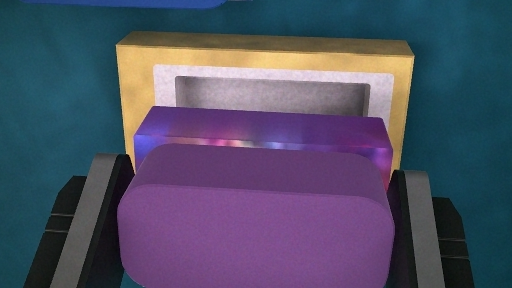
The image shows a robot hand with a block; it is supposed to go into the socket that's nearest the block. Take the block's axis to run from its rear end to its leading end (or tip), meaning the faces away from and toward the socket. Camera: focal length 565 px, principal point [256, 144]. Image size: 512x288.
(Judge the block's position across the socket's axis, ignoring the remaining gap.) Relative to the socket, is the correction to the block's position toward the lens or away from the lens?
Away from the lens
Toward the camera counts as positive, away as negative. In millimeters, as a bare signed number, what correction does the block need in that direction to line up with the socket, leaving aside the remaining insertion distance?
-2.8
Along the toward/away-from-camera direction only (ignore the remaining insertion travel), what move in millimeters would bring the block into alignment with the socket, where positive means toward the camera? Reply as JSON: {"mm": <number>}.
{"mm": -2.8}
